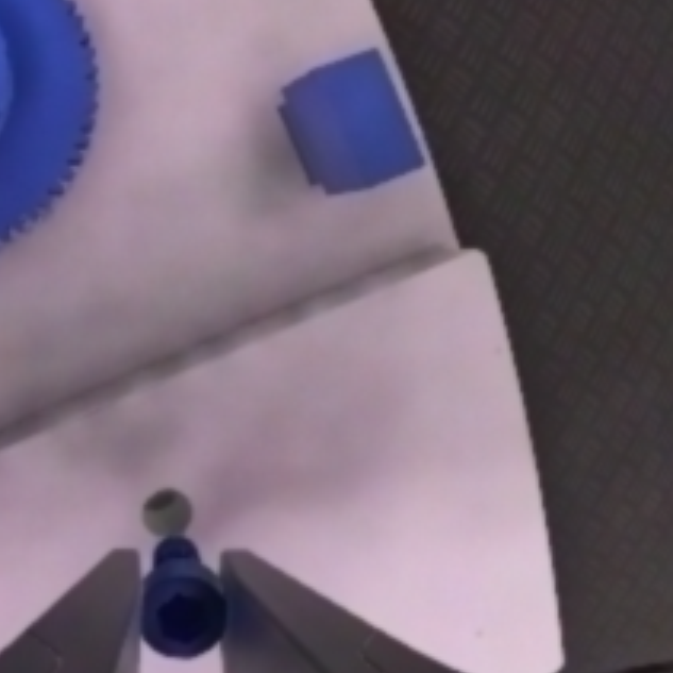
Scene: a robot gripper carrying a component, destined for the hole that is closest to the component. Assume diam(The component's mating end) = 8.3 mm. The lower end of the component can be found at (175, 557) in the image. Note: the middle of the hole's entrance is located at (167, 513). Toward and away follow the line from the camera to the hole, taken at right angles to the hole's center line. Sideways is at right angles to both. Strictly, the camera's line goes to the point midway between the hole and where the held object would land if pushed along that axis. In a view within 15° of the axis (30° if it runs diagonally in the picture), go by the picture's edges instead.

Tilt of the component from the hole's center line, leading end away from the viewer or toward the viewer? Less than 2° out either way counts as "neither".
Away
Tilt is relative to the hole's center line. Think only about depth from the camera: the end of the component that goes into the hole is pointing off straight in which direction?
Away from the camera
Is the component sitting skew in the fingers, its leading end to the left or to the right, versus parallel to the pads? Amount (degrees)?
Right, 3°
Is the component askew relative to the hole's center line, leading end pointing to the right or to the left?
Right
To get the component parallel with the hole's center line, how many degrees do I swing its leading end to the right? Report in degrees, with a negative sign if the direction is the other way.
-6
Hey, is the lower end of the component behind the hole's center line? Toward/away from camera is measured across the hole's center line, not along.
Yes
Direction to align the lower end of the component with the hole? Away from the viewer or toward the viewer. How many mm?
Toward, 7 mm
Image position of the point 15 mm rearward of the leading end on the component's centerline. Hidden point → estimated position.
(177, 588)
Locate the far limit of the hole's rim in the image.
(177, 534)
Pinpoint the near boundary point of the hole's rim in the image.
(157, 492)
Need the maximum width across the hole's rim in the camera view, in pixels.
51 px
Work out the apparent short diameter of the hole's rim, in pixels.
46 px
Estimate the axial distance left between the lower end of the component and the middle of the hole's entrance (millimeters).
4 mm
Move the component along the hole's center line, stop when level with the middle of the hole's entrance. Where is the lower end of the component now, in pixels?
(171, 548)
